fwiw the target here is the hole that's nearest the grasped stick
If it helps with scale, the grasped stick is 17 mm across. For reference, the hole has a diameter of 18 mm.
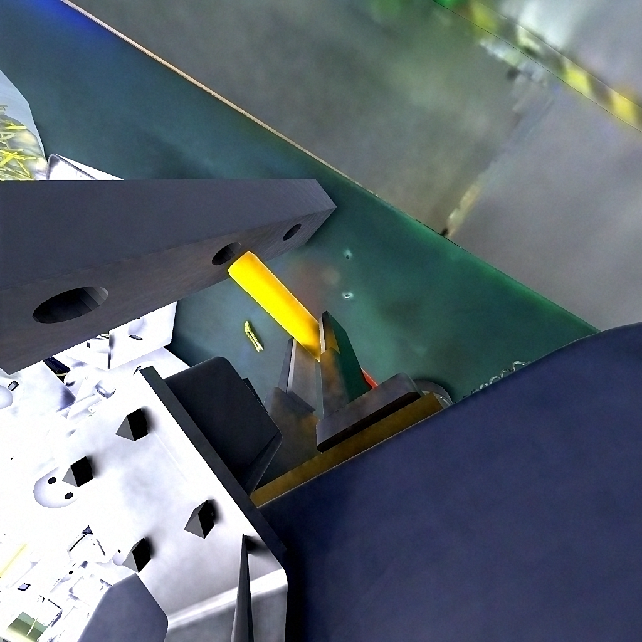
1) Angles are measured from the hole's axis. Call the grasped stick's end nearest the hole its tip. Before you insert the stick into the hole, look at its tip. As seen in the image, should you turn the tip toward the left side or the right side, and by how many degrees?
The right side, 4 degrees

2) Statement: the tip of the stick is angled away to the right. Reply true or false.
false

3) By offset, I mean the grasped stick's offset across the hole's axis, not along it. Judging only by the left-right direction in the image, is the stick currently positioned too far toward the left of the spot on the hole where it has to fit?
No

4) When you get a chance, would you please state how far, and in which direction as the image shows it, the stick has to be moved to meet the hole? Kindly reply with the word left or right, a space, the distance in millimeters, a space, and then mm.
left 2.3 mm

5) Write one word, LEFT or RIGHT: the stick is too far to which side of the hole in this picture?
RIGHT

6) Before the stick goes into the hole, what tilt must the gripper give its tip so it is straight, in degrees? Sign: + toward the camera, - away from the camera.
-13°
